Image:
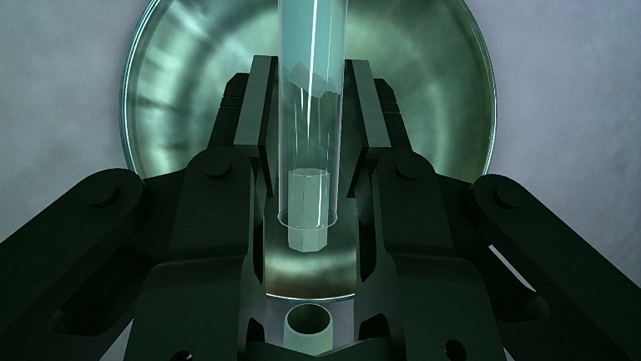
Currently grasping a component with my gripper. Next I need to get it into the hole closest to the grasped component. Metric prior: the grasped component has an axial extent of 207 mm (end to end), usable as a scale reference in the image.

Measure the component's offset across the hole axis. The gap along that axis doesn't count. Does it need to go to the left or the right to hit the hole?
right
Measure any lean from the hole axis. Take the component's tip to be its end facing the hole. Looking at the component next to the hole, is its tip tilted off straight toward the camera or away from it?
Its tip is tilted off away from the camera.
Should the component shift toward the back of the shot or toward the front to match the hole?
Toward the front
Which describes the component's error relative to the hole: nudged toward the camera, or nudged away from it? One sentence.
It's nudged away from the camera.
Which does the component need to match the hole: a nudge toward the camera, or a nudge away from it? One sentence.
It needs a nudge toward the camera.
